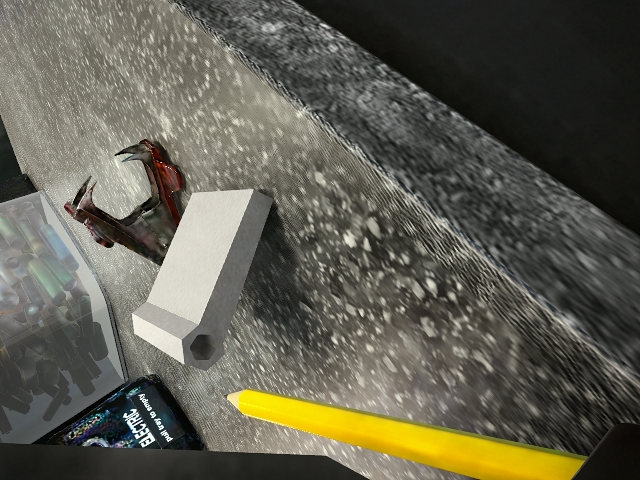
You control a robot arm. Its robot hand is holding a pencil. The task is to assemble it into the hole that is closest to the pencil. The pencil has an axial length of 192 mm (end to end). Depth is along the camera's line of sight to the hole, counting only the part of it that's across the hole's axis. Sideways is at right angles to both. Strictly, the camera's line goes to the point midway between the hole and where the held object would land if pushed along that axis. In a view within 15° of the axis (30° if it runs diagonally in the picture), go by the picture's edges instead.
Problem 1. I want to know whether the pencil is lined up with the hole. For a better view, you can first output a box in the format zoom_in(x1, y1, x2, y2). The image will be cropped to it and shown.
zoom_in(130, 300, 300, 470)
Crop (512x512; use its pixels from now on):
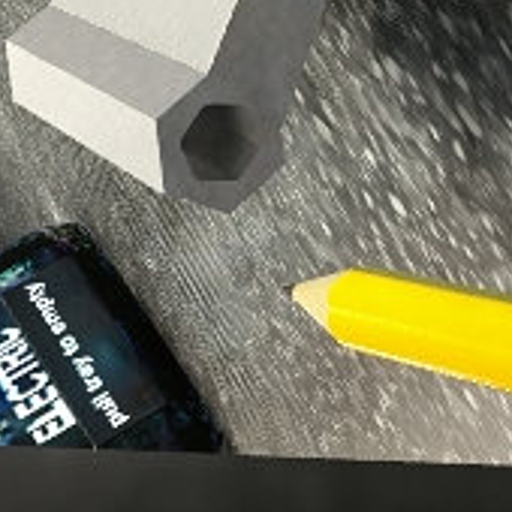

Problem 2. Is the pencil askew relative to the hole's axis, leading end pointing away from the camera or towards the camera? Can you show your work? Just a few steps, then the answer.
If it were straight, the pencil would be seen about 27° from end-on
It's seen about 30° from end-on
Its back end leans 30 - 27 = 3° away from the camera, so its leading end points towards the camera
Final answer: towards

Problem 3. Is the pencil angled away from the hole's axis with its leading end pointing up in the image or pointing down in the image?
down
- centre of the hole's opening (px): (221, 142)
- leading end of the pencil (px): (283, 288)
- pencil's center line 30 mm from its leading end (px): (467, 331)
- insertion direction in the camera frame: [-0.51, -0.04, 0.86]
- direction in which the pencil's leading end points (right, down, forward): [-0.61, 0.07, 0.79]
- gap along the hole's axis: 25.0 mm
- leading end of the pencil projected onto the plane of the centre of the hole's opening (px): (191, 228)
